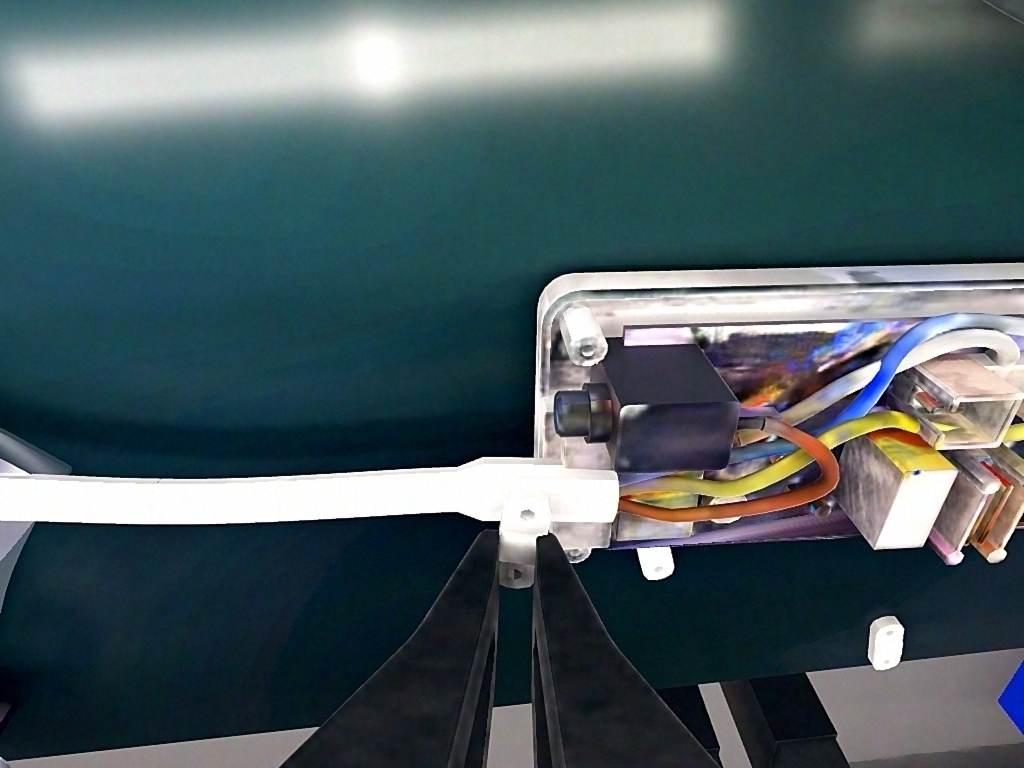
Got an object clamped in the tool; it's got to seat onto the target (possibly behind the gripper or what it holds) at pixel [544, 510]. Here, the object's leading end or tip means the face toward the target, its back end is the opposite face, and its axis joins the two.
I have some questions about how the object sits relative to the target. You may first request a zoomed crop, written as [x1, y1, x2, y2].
[330, 290, 700, 660]
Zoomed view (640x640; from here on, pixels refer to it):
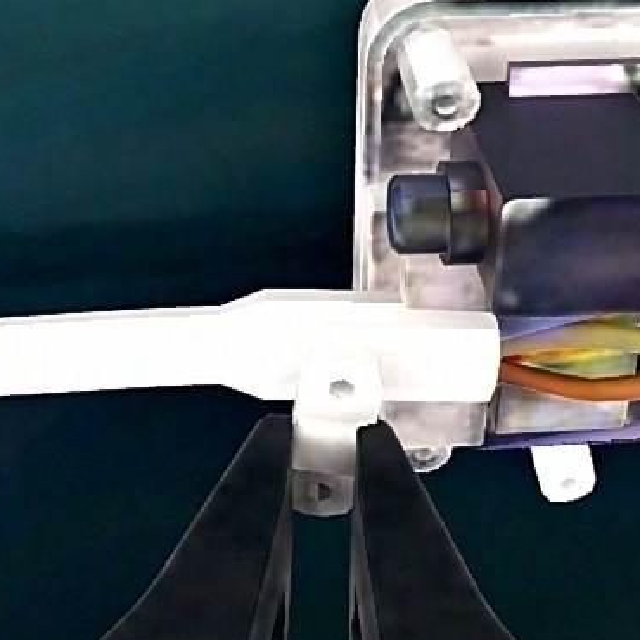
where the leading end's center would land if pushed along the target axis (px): [325, 370]
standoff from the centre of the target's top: 7.2 mm
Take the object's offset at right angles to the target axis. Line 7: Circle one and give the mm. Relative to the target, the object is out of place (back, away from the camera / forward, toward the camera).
Forward, toward the camera, 2.5 mm
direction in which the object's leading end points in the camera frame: [0.04, -0.52, 0.85]
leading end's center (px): [331, 419]
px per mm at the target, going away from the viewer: 7.1
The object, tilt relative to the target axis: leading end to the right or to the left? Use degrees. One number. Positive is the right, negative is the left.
6.2
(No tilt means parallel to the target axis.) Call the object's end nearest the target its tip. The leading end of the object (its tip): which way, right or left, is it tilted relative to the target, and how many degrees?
Right, 6.2°
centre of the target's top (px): [370, 382]
